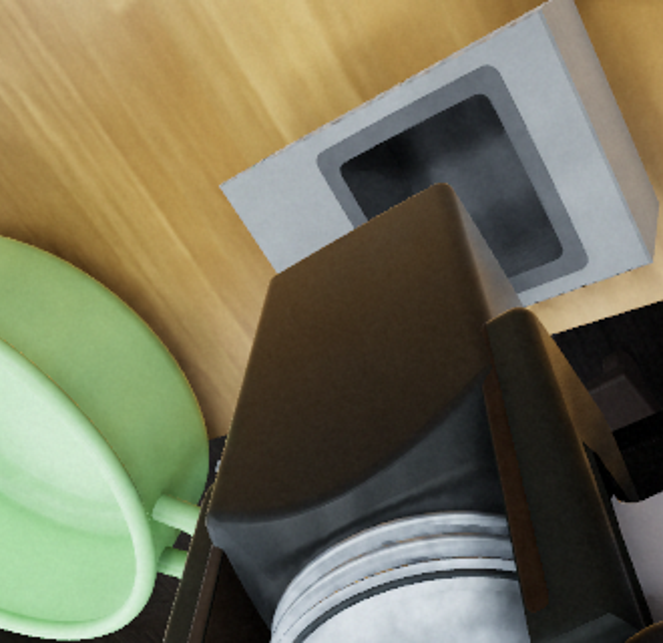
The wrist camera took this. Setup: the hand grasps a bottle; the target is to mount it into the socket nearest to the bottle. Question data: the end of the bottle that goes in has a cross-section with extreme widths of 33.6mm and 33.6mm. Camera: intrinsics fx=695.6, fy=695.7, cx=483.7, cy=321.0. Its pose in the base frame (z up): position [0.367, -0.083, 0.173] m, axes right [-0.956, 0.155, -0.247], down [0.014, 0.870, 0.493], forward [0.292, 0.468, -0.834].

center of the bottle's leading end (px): (408, 306)
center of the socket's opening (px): (450, 210)
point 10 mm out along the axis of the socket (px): (436, 228)
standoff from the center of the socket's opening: 42.8 mm
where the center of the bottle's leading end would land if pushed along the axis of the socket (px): (475, 213)
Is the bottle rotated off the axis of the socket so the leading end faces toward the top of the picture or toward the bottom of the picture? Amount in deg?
up, 1°
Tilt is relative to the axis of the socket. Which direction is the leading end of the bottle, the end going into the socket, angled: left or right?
left
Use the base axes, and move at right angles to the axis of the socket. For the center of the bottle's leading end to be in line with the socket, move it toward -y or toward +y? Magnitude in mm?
-y, 0.9 mm
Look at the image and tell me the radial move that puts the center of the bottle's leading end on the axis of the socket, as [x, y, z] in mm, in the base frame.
[5.6, -0.9, 0.0]
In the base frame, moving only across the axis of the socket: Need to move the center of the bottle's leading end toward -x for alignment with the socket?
no
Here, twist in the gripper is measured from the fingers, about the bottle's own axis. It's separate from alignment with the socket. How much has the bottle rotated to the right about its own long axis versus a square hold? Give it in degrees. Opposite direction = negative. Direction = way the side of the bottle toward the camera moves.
3
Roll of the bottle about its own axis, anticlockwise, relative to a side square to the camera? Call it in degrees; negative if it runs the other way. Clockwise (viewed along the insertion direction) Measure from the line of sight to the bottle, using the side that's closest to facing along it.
26
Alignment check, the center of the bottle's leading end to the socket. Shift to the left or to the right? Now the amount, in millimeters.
left, 5.6 mm
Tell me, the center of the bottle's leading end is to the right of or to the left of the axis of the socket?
right
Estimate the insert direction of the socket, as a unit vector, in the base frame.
[0.00, 0.00, -1.00]
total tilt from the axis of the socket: 23°
